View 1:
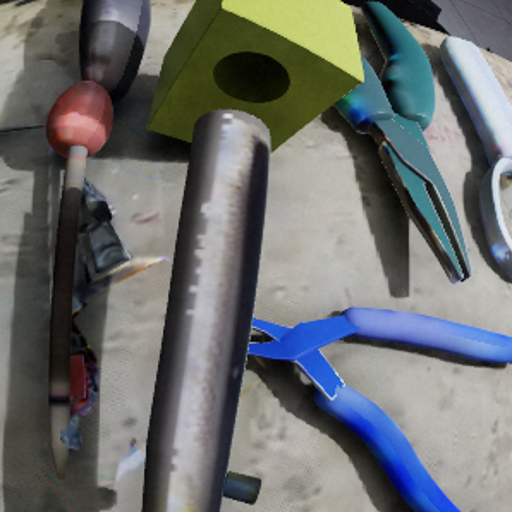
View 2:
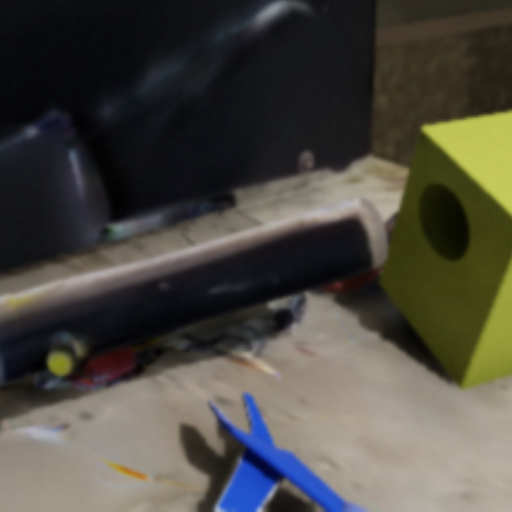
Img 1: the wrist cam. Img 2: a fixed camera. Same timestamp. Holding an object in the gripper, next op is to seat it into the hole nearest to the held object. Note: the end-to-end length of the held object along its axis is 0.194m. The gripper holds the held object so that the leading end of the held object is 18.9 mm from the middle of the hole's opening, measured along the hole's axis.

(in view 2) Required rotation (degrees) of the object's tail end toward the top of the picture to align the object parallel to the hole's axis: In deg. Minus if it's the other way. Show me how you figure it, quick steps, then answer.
Leading end at [370, 231]
50 mm back along its center line: [182, 287]
If it were straight, that would be at [181, 272]
The difference has a component of 15.5 px toward the bottom of the picture
At about 4.41 px/mm, that's 15.5 / 4.41 = 3.5 mm
Its tail end leans asin(3.5 / 50) = 4° that way, so its leading end points toward the top of the picture
Answer: 4
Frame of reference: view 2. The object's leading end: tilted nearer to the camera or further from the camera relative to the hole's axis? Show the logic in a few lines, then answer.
Leading end at [370, 231]
50 mm back along its center line: [182, 287]
If it were straight, that would be at [181, 272]
The difference has a component of 2.5 px further from the camera
At about 1.21 px/mm, that's 2.5 / 1.21 = 2.1 mm
Its tail end leans asin(2.1 / 50) = 2° that way, so its leading end points nearer to the camera
Answer: nearer
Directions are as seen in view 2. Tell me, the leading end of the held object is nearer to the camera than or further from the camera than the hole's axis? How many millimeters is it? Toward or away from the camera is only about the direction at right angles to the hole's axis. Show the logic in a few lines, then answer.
View 2: leading end at [370, 231], hole at [442, 222]
View 1: leading end at [232, 130], hole at [251, 79]
Let g be the gap along the axis, d the offset away from view 2's camera, and s the offset downward in view 2
s ≈ -1.5 mm
In view 2 it looks 17.4 mm out along the axis: 0.82 g + 0.57 d = 17.4
In view 1 it looks -3.6 mm across the axis (right is positive): -0.95 d + 0.33 s = -3.6
Solving: g = 18.9 mm, d = 3.3 mm
Answer: further, 3.3 mm
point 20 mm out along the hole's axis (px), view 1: [247, 136]
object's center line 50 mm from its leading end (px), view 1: [207, 341]
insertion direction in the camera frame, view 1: [0.11, -0.98, 0.15]
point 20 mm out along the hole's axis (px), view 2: [374, 237]
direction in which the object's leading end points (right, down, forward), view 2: [0.93, -0.23, 0.30]
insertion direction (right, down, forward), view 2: [0.93, -0.16, 0.33]
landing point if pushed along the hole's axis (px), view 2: [433, 218]
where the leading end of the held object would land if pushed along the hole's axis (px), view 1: [237, 77]
